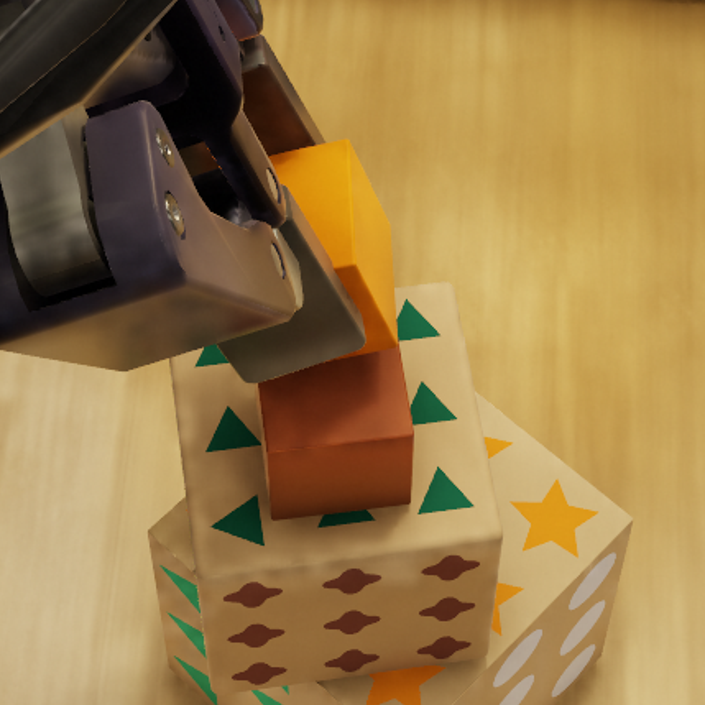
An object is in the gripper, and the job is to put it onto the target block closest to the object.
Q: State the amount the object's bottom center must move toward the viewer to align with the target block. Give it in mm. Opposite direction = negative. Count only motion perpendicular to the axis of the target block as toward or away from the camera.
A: 12.3

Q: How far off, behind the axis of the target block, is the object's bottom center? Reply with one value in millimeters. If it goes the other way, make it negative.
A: 12.3

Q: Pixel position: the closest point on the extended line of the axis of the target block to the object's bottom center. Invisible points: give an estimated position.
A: (331, 362)

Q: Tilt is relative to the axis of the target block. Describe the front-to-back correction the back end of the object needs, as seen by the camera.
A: Leaning toward the camera

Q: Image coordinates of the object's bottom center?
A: (322, 299)

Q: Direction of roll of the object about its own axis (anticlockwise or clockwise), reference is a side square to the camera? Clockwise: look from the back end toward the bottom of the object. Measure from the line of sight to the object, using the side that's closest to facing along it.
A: Clockwise

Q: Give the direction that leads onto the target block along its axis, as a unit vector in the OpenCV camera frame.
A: [-0.02, 0.53, 0.85]

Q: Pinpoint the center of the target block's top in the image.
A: (331, 377)

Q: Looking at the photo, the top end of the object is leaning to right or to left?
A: left

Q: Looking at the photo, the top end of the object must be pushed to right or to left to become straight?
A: right

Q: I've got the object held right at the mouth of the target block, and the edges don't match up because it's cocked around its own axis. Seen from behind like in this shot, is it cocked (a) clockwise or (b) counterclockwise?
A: a

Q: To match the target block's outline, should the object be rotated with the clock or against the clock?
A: against

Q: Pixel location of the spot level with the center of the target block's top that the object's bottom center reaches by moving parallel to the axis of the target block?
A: (322, 315)

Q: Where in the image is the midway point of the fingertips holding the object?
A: (286, 271)

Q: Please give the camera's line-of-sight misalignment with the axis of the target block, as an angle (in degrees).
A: 30

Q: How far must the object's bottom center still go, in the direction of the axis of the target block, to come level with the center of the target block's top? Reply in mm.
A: 4.9 mm

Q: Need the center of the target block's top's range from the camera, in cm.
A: 39.1 cm
